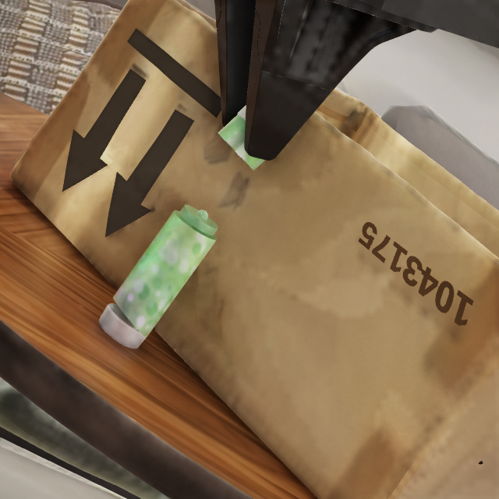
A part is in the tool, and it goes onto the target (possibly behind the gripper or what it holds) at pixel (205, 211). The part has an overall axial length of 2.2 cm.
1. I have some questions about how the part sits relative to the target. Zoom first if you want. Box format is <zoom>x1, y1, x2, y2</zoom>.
<zoom>160, 100, 300, 240</zoom>
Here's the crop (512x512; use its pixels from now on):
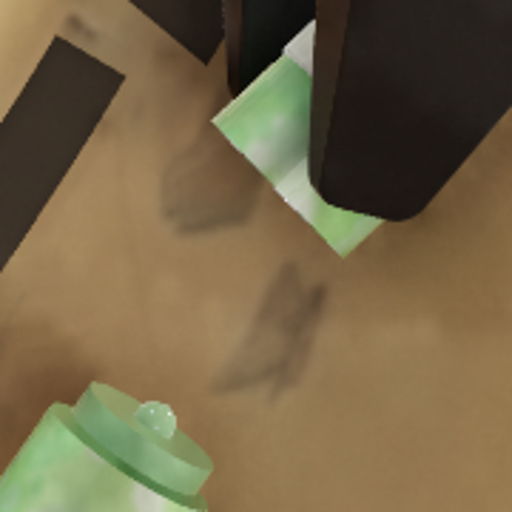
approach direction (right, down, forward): [-0.56, 0.80, 0.20]
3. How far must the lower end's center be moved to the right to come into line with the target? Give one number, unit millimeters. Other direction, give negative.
3.0
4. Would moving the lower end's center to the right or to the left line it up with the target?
right
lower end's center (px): (276, 190)
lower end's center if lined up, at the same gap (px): (299, 211)
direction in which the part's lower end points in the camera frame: [-0.73, 0.69, 0.05]
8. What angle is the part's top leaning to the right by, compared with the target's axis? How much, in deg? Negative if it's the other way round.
12
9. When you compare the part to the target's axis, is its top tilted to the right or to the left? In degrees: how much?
12 degrees right
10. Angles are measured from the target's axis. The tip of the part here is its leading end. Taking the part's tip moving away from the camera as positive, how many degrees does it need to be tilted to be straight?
8°
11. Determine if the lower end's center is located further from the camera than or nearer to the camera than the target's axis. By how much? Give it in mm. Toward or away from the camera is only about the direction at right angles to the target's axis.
2.5 mm further
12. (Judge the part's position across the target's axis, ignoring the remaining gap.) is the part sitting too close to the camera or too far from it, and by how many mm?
too far from the camera, 2.5 mm
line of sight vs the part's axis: 90 degrees
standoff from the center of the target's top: 23.8 mm
